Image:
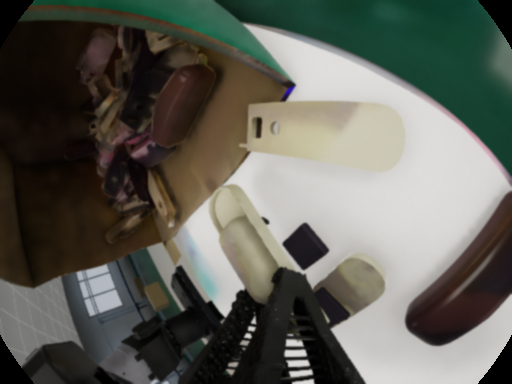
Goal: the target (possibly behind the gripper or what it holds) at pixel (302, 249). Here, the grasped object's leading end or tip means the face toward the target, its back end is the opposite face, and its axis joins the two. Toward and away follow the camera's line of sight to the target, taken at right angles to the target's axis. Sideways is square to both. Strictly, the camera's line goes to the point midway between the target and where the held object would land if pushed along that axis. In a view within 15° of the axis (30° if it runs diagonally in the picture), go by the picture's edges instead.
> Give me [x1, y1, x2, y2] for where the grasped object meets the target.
[180, 114, 450, 384]
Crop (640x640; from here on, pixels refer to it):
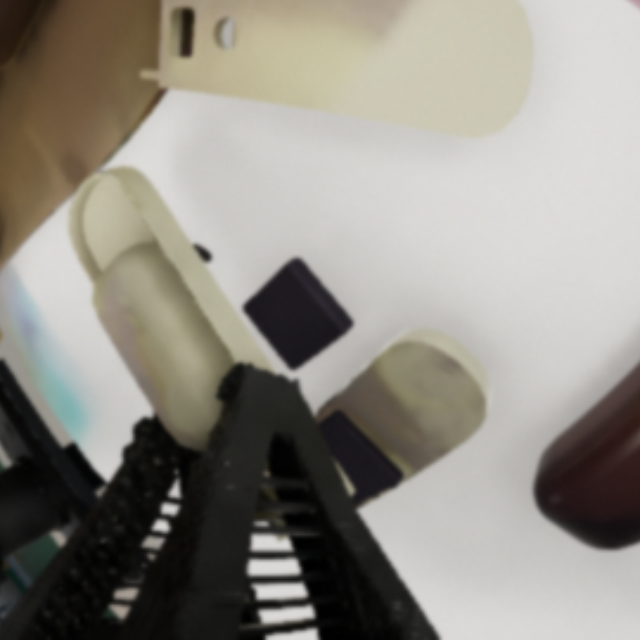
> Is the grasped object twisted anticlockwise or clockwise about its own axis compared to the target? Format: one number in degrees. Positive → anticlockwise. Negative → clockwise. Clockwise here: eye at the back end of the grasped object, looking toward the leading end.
-7
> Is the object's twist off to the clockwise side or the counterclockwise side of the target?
clockwise
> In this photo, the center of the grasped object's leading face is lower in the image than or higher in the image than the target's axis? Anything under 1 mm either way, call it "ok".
higher
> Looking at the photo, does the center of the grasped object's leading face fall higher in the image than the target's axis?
yes
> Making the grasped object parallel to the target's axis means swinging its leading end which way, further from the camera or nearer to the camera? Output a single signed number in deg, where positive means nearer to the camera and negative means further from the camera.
0
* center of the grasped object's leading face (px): (209, 358)
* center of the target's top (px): (289, 320)
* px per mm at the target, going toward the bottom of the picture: 3.3
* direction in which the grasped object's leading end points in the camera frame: [0.68, -0.19, 0.71]
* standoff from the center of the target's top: 33.3 mm
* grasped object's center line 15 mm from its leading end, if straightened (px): (166, 386)
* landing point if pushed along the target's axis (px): (281, 308)
